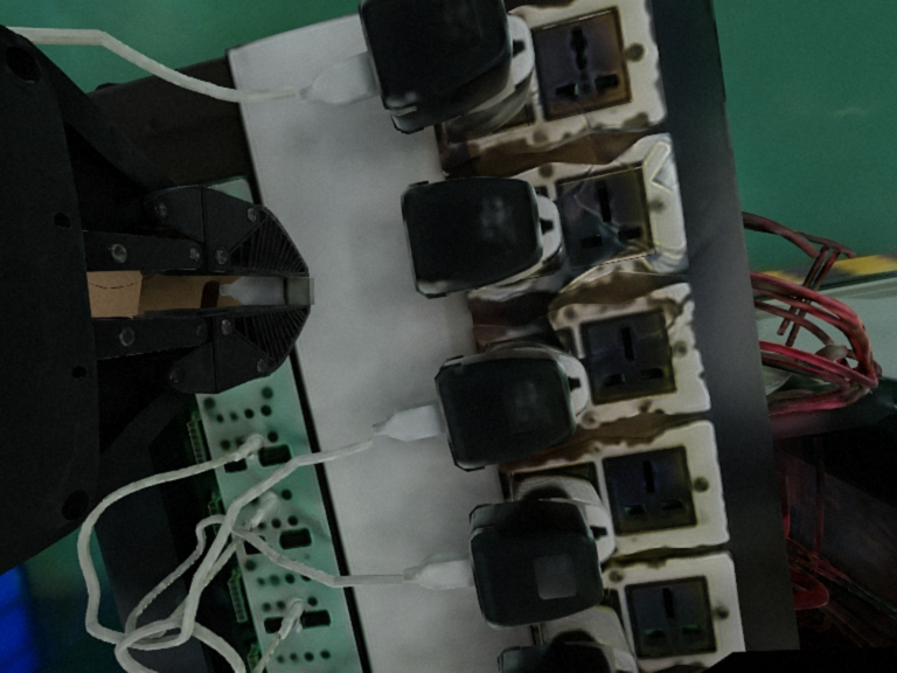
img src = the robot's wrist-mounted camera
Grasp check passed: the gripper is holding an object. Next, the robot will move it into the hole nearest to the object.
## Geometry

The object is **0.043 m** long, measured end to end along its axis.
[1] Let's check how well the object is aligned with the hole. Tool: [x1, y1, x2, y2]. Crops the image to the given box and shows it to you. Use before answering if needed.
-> [160, 200, 320, 360]
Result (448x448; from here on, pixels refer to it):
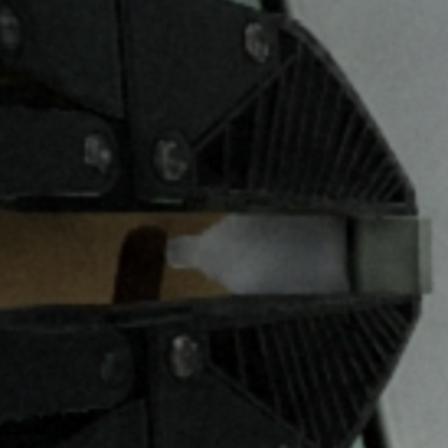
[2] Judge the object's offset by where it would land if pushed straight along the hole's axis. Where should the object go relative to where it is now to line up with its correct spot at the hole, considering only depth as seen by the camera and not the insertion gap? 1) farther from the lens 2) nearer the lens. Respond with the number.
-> 2
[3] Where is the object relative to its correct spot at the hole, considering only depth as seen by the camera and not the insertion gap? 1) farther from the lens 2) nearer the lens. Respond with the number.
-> 1
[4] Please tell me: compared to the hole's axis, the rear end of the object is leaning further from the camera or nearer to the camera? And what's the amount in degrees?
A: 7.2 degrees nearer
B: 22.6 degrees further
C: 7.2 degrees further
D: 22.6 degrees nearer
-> A
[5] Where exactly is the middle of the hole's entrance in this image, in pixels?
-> (137, 289)
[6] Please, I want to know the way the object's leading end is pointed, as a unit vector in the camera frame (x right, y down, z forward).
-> [-0.99, -0.03, 0.12]
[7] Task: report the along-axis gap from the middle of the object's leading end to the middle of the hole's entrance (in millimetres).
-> 2.4
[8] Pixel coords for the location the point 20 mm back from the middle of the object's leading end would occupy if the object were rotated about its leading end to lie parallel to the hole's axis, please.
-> (293, 281)
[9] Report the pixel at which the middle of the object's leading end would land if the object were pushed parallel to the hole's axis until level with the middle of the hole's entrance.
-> (160, 248)
